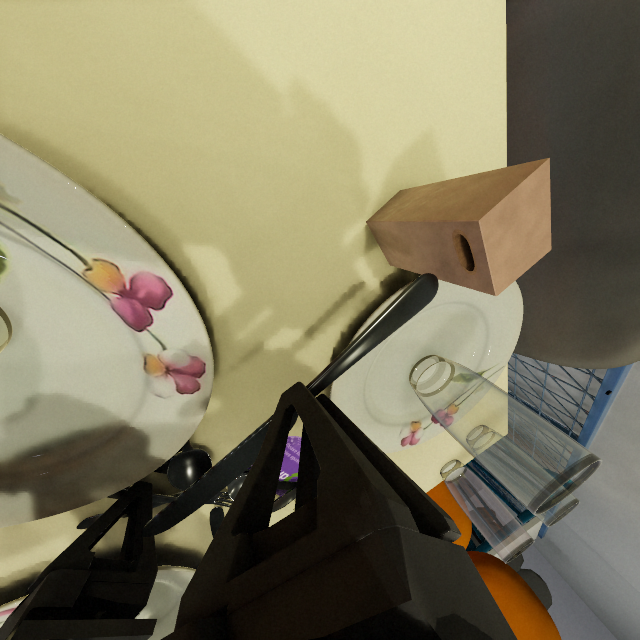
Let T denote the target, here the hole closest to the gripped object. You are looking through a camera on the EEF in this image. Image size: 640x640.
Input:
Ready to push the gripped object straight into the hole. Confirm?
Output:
No. Swing the gripped object's back end 3 degrees away from the camera, pivoting on its leading end. Shift the gripped object 13 mm toward the camera. Then slide it straight in.
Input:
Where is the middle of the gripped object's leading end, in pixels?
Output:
x=437, y=278
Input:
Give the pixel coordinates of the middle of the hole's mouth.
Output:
x=464, y=253
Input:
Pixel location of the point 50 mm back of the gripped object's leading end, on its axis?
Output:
x=374, y=335
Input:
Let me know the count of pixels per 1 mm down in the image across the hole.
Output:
2.0
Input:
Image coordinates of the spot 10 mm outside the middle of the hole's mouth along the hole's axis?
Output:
x=449, y=266
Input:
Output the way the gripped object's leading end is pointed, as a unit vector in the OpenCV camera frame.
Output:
[0.74, -0.67, 0.00]
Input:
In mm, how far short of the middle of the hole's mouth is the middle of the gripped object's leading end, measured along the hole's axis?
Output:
13 mm
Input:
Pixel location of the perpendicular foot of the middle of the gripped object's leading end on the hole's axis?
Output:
x=445, y=270
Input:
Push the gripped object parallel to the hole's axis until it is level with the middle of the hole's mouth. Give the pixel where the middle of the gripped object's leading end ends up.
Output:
x=453, y=263
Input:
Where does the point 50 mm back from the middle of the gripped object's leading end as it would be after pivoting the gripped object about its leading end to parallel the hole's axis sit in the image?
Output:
x=372, y=335
